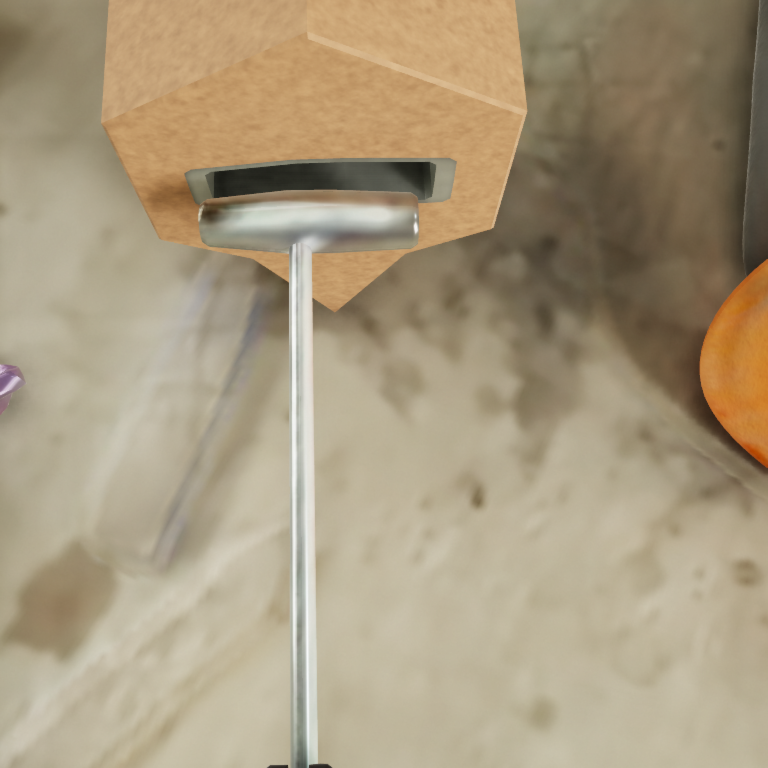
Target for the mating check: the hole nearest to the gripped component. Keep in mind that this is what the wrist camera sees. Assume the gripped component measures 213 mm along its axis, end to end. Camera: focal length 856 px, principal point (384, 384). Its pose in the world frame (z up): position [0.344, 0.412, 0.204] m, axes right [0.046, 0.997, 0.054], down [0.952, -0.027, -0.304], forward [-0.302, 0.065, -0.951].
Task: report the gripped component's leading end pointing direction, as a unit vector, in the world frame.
[-1.00, 0.00, -0.01]
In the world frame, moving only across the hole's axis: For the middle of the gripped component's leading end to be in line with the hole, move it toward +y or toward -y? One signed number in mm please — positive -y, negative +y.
-2.2
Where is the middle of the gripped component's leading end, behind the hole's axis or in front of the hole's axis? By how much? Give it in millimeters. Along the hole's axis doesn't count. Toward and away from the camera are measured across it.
In front, 4.5 mm
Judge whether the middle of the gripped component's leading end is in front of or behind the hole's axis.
In front
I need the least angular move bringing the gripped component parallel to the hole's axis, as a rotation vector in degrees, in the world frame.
[0, 1, 0]
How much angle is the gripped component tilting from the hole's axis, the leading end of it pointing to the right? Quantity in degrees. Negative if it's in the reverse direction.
0
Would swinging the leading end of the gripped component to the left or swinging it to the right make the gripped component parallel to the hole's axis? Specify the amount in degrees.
0°
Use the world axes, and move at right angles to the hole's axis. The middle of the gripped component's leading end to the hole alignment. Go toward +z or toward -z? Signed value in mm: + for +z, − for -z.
-4.6
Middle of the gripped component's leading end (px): (310, 193)
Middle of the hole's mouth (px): (322, 184)
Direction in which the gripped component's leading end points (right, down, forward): [-0.04, -0.95, 0.31]
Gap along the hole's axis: 4.5 mm
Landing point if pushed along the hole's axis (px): (309, 171)
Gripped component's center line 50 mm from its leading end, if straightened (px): (316, 467)
